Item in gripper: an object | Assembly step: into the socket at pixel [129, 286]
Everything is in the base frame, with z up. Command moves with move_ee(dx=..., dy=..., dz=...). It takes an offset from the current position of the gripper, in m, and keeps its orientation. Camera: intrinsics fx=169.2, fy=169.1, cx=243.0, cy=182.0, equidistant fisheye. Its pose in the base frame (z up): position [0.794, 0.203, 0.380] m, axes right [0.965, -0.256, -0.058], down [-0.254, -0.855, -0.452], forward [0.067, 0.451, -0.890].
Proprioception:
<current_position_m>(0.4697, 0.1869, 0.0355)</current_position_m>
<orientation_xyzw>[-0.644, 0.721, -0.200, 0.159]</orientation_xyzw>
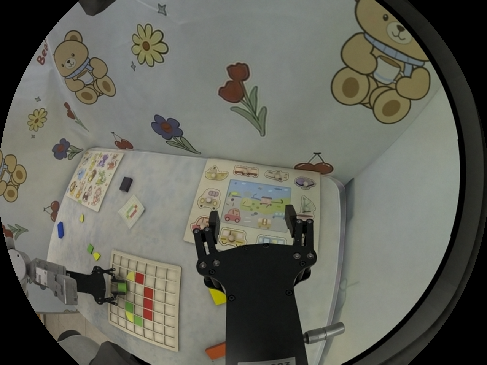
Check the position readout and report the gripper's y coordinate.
0.1869 m
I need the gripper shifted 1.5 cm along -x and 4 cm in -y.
move_ee(dx=-0.0150, dy=-0.0400, dz=0.0000)
